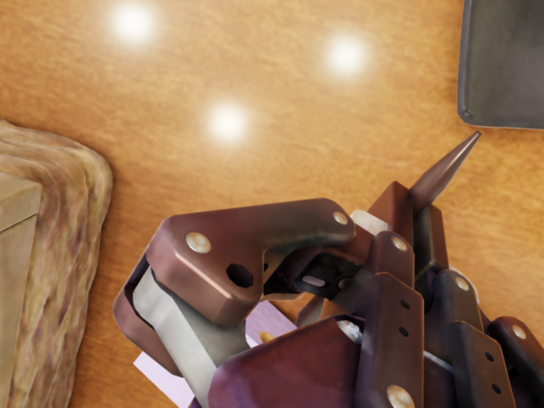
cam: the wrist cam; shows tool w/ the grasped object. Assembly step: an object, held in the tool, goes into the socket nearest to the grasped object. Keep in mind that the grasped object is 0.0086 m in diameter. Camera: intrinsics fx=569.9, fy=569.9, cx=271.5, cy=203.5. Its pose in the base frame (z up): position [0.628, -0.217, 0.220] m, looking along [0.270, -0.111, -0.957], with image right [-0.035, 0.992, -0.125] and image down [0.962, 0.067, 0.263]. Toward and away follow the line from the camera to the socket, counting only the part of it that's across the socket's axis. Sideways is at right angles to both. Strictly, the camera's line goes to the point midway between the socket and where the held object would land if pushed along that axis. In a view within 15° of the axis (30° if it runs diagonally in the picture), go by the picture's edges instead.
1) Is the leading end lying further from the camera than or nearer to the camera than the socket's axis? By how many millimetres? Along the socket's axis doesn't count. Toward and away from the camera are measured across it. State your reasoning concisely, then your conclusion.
Leading end at [301, 326], socket at [269, 341]
Gap along the axis ≈ 16.9 mm
Pushed straight in, it lands at [275, 354]
Its miss has a component of 5.5 px nearer to the camera
Scale that way ≈ 1.14 px/mm
Offset = 5.5 / 1.14 = 4.8 mm
Answer: Nearer, 4.8 mm
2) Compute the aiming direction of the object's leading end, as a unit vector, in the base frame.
[0.82, -0.51, -0.25]
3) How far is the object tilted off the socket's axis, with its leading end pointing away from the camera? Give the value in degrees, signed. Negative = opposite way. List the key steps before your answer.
If it were straight, the object would be seen about 66° from end-on
It's seen about 51° from end-on
Its back end leans 66 - 51 = 15° nearer to the camera, so its leading end points further from the camera
Answer: 15
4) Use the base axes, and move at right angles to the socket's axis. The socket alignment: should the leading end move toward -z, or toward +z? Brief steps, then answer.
Move to the right ≈ -5.2 mm, along [0.56, 0.79, 0.24]
Move further from the camera ≈ 4.8 mm, along [0.14, 0.20, -0.97]
z: -5.2 × 0.24 + 4.8 × -0.97 = -5.9 mm
Answer: -z
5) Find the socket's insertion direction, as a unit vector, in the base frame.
[0.82, -0.58, 0.00]
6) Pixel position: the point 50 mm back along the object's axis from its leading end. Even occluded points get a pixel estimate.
[376, 243]
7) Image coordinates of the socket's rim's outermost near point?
[266, 345]
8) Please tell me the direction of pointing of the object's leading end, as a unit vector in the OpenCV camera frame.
[-0.51, 0.69, 0.52]
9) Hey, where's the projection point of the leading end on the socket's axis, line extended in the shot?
[294, 313]
